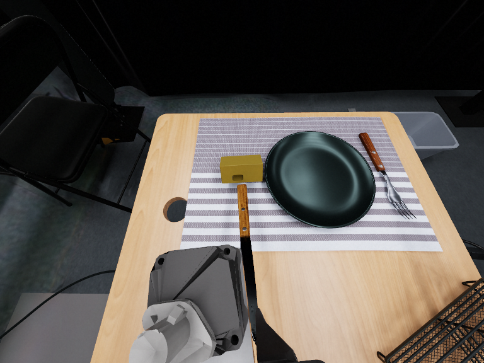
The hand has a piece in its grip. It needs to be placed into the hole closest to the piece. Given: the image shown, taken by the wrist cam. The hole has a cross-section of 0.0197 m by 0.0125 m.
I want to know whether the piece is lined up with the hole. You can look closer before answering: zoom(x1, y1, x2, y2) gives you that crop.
zoom(200, 140, 300, 240)
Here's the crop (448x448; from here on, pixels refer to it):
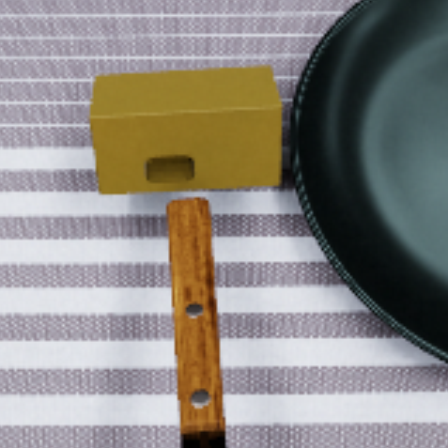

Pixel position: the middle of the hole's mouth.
(169, 169)

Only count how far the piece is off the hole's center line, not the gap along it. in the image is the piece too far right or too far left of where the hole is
too far right

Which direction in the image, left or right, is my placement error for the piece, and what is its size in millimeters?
Right, 6.5 mm

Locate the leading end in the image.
(187, 203)

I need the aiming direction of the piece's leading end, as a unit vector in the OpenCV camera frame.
[-0.05, -0.66, 0.75]

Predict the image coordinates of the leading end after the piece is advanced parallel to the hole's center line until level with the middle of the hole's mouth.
(186, 186)

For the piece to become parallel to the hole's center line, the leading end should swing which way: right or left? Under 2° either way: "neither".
neither

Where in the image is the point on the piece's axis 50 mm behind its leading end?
(195, 303)

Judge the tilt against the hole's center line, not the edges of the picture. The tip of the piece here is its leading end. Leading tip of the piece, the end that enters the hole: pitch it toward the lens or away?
Away

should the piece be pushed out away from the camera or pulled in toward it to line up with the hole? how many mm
pulled in toward the camera, 8.6 mm

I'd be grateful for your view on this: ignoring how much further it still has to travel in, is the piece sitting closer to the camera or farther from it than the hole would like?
farther

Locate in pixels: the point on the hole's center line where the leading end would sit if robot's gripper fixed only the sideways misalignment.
(170, 186)
